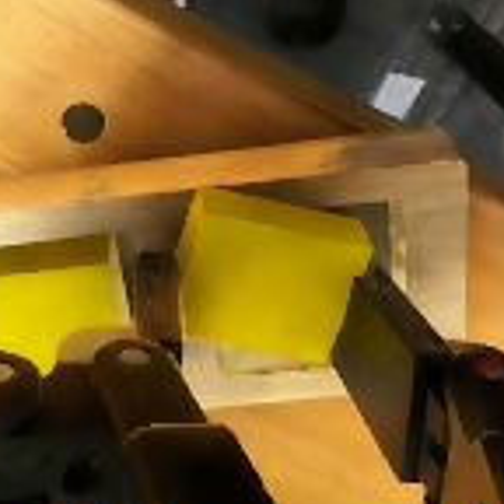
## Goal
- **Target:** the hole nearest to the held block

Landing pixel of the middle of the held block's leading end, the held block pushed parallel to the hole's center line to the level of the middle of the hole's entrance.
[255, 249]
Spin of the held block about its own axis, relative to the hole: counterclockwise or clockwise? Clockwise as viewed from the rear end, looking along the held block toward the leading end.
clockwise
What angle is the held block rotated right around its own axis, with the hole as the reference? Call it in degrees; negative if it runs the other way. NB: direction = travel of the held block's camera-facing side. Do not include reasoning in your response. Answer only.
22.0
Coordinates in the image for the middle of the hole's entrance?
[306, 292]
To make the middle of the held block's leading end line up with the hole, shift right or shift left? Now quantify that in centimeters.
right, 0.76 cm
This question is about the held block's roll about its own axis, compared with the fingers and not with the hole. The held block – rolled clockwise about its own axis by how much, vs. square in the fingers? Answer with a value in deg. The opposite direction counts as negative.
10.9
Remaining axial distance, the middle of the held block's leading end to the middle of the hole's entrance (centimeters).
0.36 cm
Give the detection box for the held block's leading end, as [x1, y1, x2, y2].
[159, 182, 359, 331]
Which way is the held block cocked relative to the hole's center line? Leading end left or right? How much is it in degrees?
left, 2.0°
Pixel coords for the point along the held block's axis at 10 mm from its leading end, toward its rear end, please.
[266, 289]
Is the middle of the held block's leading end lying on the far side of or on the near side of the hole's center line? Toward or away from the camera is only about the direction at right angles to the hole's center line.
near side
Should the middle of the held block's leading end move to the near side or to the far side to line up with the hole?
far side
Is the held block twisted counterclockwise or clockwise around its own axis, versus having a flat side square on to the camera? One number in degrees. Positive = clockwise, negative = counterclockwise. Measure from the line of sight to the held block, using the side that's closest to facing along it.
30.3
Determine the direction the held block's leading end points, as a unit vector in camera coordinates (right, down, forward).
[0.00, -0.34, 0.94]
